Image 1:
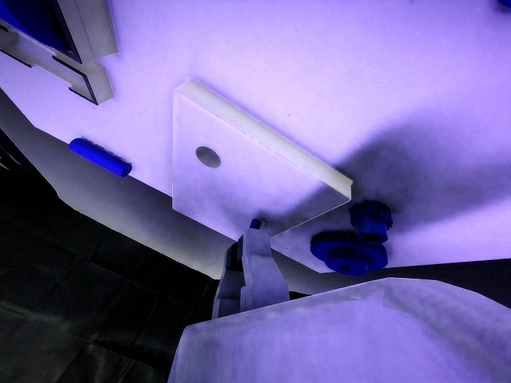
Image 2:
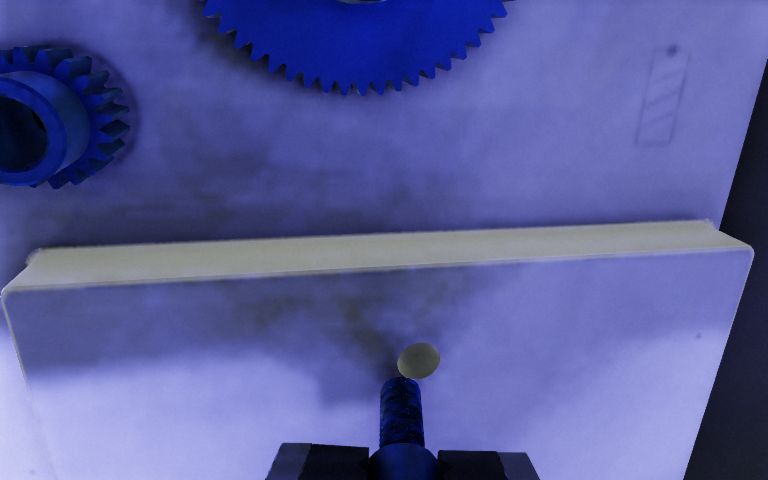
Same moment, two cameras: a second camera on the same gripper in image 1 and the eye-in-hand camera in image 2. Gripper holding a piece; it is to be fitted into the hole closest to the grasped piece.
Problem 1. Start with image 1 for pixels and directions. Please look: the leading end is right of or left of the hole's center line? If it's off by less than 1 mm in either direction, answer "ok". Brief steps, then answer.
Leading end at (256, 222), hole at (259, 222)
Gap along the axis ≈ 3.6 mm
Pushed straight in, it lands at (257, 218)
Its miss has a component of 3.2 px left
Scale that way ≈ 1.14 px/mm
Offset = 3.2 / 1.14 = 2.8 mm
=> Left

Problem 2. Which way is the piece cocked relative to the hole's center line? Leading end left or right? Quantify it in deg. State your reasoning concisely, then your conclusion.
Leading end at (256, 222)
10 mm back along its center line: (253, 231)
If it were straight, that would be at (252, 232)
The difference has a component of 0.3 px right
At about 1.24 px/mm, that's 0.3 / 1.24 = 0.2 mm
Its rear end leans asin(0.2 / 10) = 1° that way, so its leading end points left
=> 1 deg left

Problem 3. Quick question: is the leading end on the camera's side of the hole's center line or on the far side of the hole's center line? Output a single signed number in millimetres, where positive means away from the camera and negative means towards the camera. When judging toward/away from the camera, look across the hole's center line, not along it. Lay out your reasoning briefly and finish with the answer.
Image 1: leading end at (256, 222), hole at (259, 222)
Image 2: leading end at (400, 390), hole at (418, 361)
Let g be the gap along the axis, d the offset away from image 1's camera, and s the offset to the right in image 1
s ≈ -2.8 mm
In image 1 it looks 0.7 mm out along the axis: 0.9 g + 0.44 d = 0.7
In image 2 it looks -5.7 mm across the axis (right is positive): 1.0 d + 0.05 s = -5.7
Solving: g = 3.5 mm, d = -5.6 mm
=> -5.6

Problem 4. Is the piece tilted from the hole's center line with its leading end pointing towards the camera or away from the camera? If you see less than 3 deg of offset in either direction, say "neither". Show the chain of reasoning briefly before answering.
Leading end at (256, 222)
10 mm back along its center line: (253, 231)
If it were straight, that would be at (252, 232)
The difference has a component of 0.9 px towards the camera
At about 0.48 px/mm, that's 0.9 / 0.48 = 1.9 mm
Its rear end leans asin(1.9 / 10) = 11° that way, so its leading end points away from the camera
=> Away

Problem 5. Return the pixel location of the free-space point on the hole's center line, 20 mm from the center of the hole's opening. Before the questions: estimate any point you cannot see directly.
(252, 243)

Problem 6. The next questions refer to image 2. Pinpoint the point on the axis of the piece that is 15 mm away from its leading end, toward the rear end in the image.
(401, 447)

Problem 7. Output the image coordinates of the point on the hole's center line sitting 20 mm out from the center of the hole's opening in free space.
(444, 429)

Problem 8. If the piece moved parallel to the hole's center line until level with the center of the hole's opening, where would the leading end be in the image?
(397, 380)

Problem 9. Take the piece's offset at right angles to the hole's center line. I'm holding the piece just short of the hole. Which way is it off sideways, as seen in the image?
Left.

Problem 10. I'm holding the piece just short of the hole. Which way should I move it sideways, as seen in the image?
Right.

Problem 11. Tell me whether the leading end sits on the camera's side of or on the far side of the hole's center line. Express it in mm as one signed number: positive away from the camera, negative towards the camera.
2.7

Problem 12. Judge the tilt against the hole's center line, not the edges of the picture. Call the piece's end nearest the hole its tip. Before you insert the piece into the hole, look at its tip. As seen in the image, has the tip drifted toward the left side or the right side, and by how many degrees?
The right side, 11 degrees

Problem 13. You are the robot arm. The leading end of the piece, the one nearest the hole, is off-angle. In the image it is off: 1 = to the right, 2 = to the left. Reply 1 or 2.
1
